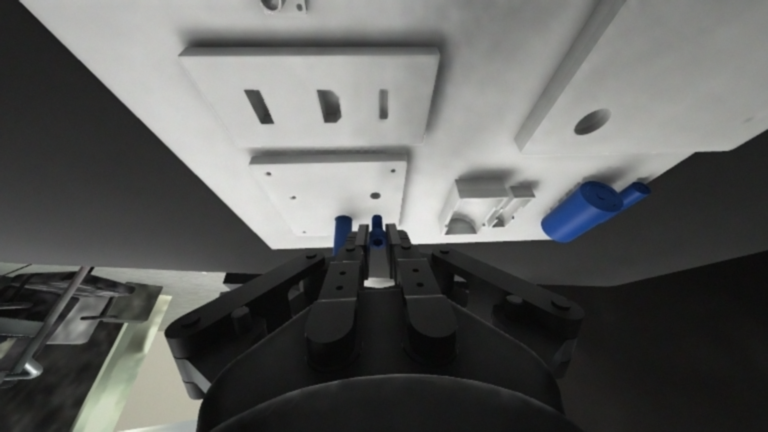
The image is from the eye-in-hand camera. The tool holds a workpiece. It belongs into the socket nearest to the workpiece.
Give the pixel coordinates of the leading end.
(376, 218)
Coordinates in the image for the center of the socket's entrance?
(375, 195)
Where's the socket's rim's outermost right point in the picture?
(380, 195)
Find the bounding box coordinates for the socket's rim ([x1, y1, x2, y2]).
[370, 192, 380, 199]
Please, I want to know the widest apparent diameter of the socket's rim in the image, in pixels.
11 px
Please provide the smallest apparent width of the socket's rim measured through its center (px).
6 px
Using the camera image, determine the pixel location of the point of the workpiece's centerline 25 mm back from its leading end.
(377, 239)
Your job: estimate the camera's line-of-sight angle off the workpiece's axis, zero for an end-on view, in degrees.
36 degrees
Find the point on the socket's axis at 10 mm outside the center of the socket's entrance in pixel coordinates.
(375, 205)
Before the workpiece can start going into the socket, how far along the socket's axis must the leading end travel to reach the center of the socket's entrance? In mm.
22.3 mm
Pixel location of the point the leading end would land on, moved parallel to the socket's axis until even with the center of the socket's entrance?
(376, 195)
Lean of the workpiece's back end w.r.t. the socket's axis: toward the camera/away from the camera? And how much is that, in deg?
toward, 23 degrees
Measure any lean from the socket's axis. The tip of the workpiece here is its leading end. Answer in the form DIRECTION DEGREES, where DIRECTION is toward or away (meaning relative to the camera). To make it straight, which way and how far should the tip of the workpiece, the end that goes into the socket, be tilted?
toward 23
